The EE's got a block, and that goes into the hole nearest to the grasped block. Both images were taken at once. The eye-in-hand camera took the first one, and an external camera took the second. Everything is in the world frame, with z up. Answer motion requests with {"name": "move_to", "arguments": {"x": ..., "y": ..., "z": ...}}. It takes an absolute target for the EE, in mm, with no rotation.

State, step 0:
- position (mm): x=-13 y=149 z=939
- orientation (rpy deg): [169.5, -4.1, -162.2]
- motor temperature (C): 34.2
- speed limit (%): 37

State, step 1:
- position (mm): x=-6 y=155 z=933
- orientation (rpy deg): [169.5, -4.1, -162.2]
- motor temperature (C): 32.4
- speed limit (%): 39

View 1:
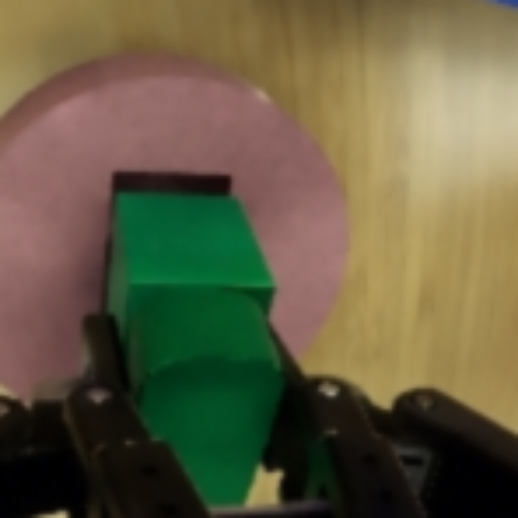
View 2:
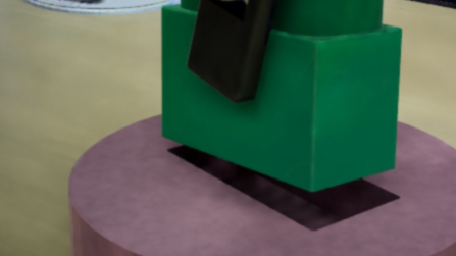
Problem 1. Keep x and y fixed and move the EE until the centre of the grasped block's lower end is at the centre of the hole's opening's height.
{"name": "move_to", "arguments": {"x": -6, "y": 155, "z": 927}}

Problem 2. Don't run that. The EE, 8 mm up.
{"name": "move_to", "arguments": {"x": -6, "y": 155, "z": 941}}
